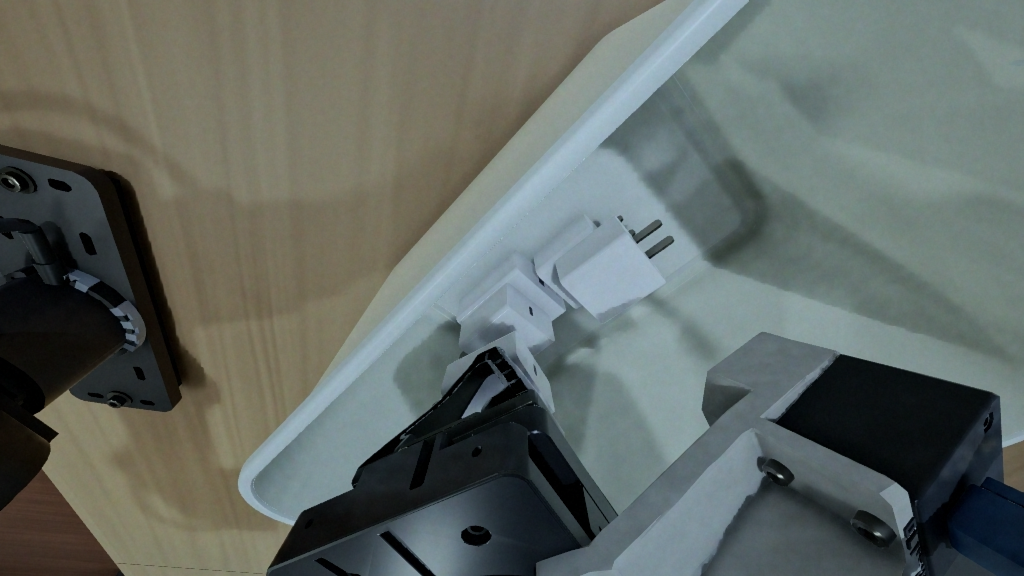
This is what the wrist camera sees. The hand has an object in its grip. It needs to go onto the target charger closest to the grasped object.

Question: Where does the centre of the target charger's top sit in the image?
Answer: [506, 345]
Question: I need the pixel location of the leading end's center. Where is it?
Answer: [499, 373]
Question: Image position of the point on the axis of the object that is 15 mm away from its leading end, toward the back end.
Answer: [498, 390]
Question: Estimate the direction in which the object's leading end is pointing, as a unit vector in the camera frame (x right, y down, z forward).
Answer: [-0.02, -0.35, 0.94]
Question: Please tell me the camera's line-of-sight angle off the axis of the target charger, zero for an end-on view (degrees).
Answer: 43°
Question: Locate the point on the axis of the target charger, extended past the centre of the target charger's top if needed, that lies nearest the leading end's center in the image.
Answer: [507, 371]
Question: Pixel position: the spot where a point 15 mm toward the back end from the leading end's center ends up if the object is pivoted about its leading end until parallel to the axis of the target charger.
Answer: [499, 395]
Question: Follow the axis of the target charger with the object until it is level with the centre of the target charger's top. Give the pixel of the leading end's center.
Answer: [499, 347]
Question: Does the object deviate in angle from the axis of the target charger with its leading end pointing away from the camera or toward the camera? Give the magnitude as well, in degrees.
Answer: away, 13°
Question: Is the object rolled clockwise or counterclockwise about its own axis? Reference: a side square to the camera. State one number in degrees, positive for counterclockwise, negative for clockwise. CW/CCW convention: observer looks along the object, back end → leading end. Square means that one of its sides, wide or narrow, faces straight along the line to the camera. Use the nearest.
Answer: 32
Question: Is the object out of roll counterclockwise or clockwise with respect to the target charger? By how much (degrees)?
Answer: clockwise, 16°
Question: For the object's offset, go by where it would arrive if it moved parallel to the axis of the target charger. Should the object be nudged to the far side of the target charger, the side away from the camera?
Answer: No
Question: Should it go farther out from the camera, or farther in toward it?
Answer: Farther in toward the camera, 2 mm.
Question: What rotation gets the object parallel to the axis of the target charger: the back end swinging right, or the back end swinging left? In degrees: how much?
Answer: right, 1°
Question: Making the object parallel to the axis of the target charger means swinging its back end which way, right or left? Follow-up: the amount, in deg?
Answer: right, 1°
